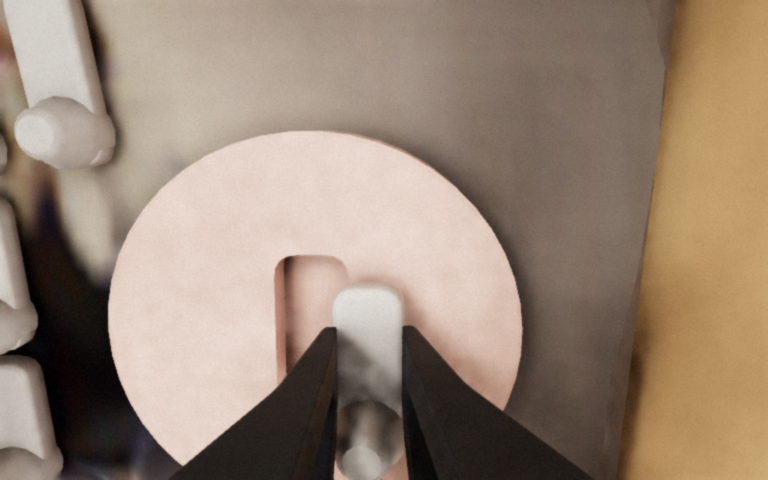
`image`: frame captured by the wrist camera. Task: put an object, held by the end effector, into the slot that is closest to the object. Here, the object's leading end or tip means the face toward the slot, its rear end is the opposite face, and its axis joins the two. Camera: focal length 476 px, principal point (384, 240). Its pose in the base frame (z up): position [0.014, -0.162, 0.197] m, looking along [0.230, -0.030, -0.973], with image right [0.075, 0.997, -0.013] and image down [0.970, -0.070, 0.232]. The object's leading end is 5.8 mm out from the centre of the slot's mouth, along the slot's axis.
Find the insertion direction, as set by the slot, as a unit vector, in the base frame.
[0.00, 0.00, -1.00]
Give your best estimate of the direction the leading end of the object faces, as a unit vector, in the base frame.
[0.05, 0.09, -0.99]
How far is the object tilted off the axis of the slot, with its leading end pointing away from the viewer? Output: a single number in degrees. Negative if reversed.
2
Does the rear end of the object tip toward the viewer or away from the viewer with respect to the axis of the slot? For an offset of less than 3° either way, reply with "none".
none
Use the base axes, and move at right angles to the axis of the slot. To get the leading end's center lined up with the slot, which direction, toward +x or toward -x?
-x
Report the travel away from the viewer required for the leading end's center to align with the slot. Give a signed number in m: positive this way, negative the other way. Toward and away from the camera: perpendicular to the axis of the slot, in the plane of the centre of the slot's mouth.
-0.001
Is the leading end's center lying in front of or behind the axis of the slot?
Behind
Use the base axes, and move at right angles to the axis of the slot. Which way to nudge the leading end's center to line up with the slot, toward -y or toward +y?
-y
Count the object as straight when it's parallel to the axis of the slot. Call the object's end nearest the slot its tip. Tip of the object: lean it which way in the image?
Left
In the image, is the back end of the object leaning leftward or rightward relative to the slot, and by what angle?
Leftward, 6°
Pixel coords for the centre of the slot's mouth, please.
(314, 343)
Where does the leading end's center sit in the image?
(371, 368)
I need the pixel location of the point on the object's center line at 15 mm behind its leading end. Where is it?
(363, 398)
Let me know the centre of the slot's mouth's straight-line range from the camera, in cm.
13.1 cm
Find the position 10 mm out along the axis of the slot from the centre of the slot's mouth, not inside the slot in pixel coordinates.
(308, 361)
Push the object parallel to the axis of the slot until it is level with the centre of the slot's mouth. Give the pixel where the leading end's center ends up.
(372, 357)
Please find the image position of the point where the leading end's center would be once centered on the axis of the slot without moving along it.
(310, 353)
